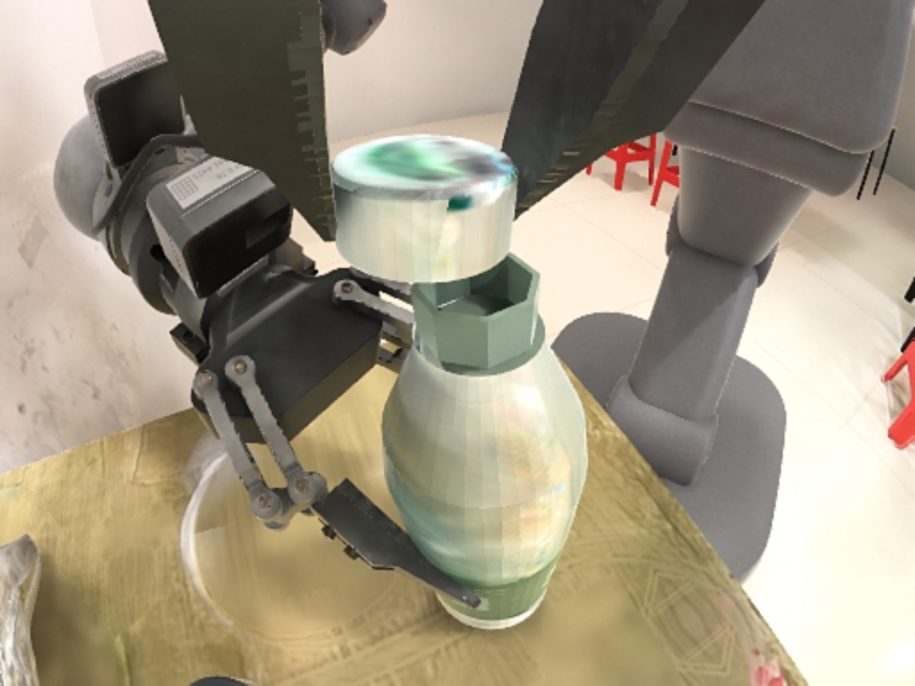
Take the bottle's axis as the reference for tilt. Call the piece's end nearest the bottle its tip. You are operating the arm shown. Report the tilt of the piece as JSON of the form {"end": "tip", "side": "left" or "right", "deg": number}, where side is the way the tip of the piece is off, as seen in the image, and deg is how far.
{"end": "tip", "side": "left", "deg": 6}
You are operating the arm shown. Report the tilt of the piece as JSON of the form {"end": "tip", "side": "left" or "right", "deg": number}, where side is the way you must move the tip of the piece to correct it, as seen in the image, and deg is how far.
{"end": "tip", "side": "right", "deg": 6}
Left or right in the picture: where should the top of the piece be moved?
Left
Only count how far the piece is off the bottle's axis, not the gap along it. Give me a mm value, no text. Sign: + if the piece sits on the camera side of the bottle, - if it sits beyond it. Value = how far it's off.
2
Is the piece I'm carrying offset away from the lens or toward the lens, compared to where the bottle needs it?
It's offset toward the lens.
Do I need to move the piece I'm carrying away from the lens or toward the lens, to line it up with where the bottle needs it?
I need to move it away from the lens.
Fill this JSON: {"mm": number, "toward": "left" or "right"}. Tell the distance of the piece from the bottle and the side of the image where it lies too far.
{"mm": 9, "toward": "left"}
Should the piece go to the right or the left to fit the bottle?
It should go to the right.
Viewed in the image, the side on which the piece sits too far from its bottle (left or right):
Left
